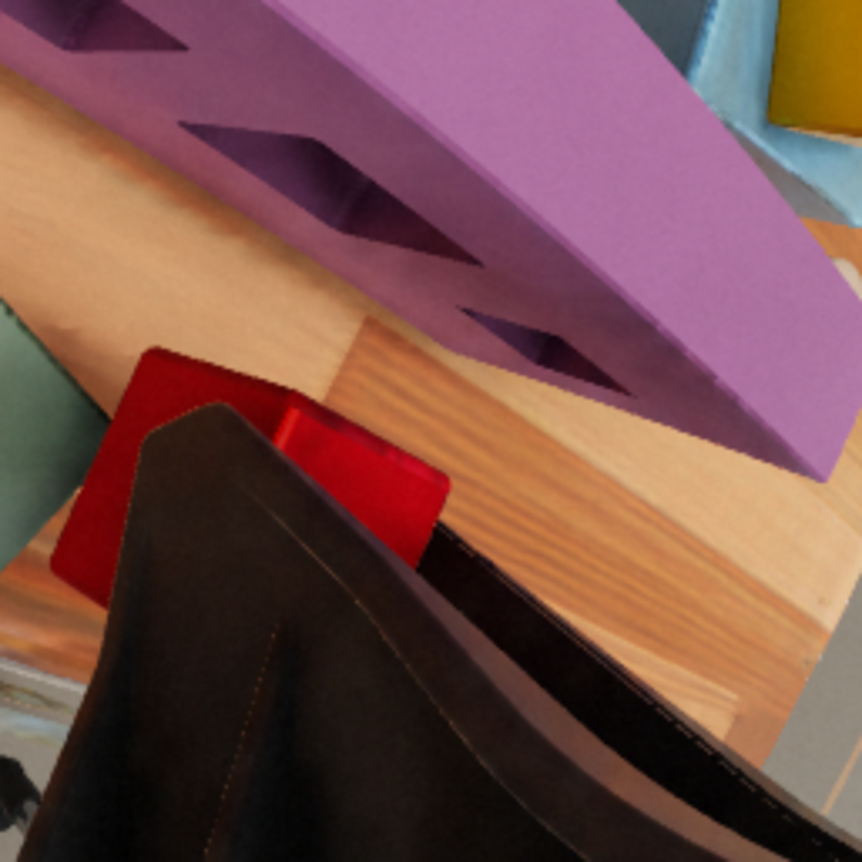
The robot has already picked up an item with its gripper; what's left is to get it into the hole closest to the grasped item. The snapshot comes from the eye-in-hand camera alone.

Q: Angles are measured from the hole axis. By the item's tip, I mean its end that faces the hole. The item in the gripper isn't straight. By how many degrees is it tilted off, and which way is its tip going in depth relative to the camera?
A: 3°, tip away from the camera

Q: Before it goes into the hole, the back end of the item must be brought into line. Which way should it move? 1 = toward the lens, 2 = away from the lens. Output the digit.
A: 2

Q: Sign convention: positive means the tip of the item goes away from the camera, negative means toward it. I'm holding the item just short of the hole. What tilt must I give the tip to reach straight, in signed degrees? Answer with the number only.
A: -3

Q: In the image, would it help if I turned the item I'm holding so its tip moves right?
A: Yes

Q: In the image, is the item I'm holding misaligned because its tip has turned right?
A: No

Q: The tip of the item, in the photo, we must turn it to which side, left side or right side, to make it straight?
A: right

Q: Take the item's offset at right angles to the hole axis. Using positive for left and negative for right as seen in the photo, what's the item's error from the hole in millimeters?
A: -9 mm

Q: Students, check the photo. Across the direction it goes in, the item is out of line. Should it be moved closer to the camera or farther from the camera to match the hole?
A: Farther

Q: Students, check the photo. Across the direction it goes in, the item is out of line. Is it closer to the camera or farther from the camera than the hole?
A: Closer

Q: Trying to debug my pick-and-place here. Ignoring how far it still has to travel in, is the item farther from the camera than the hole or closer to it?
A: Closer
